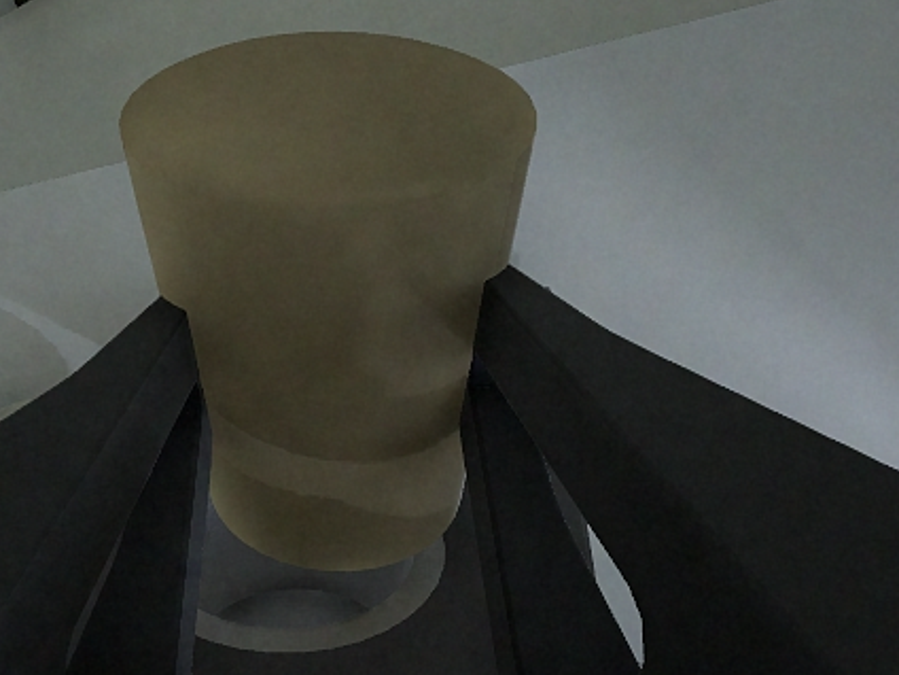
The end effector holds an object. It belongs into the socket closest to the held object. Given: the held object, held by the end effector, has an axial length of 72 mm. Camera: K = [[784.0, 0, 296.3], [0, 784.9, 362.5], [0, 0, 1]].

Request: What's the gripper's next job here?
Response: Tilt the object's rear end 13° away from the viewer, pivoting on its leading end. Shift the object 9.0 mm to the left and 3.7 mm toward the viewer. Then guide it straight in.
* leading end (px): (334, 483)
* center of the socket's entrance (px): (285, 542)
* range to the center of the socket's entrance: 14.1 cm
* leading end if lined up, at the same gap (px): (282, 501)
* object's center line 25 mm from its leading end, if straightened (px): (330, 364)
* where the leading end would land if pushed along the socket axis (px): (335, 523)
